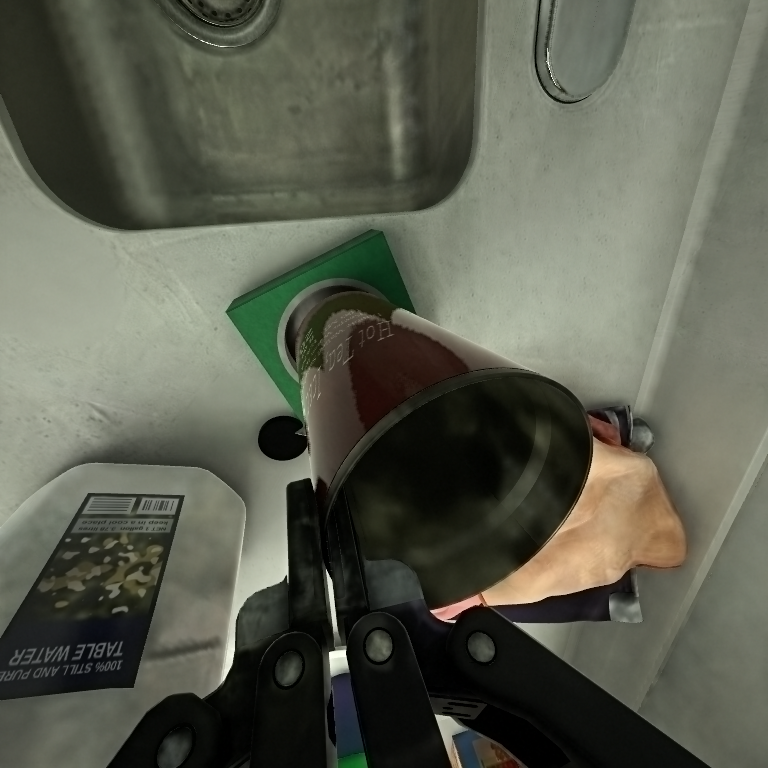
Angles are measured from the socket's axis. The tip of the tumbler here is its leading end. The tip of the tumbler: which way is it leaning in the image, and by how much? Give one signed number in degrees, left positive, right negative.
5°
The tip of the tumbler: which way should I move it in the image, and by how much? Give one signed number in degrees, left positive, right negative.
-5°
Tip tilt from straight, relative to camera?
3° toward the camera.
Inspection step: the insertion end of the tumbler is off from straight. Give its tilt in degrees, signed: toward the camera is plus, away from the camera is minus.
3°
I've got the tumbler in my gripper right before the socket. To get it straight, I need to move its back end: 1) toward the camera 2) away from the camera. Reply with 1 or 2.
1
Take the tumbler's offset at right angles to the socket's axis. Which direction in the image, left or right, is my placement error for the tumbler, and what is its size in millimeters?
Right, 4.5 mm
